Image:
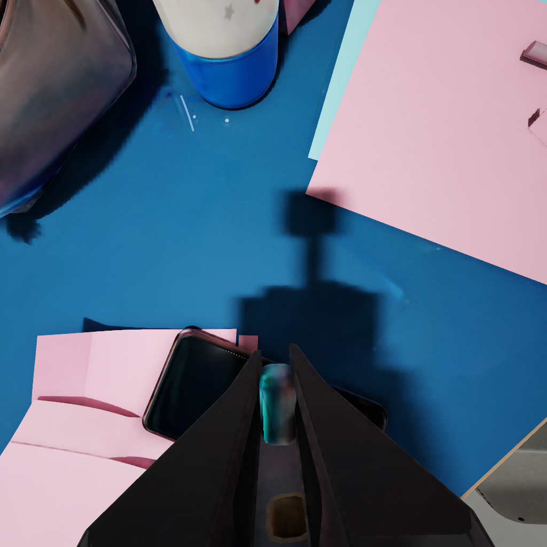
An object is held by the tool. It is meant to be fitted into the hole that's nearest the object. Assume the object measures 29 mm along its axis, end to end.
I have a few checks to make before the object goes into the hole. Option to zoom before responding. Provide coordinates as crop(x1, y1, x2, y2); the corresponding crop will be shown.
crop(150, 237, 460, 547)
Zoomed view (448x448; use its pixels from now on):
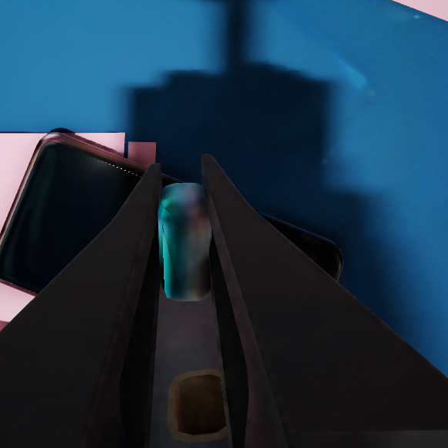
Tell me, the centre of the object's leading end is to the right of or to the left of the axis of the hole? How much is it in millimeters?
0.2 mm right
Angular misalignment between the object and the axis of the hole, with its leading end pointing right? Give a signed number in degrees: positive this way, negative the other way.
-5
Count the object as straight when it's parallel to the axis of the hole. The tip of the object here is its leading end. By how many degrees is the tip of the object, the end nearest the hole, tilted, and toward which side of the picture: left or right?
5° to the left
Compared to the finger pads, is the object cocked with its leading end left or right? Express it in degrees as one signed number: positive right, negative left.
0
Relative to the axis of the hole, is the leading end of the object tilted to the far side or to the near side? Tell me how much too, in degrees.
7 degrees to the far side
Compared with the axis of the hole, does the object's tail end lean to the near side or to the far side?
Near side
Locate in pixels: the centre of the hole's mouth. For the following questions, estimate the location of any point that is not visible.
(200, 402)
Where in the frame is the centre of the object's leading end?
(186, 286)
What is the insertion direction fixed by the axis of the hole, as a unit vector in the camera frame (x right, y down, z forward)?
[0.13, 0.99, -0.04]
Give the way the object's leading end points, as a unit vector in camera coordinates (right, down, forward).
[0.03, 1.00, 0.08]
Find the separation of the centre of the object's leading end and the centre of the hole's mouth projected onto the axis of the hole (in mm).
32.0
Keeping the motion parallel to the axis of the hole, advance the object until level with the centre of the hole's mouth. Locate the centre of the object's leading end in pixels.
(201, 402)
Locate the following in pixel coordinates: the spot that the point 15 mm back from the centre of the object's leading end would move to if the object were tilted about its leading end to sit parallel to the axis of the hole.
(180, 232)
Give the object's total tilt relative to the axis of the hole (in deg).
9
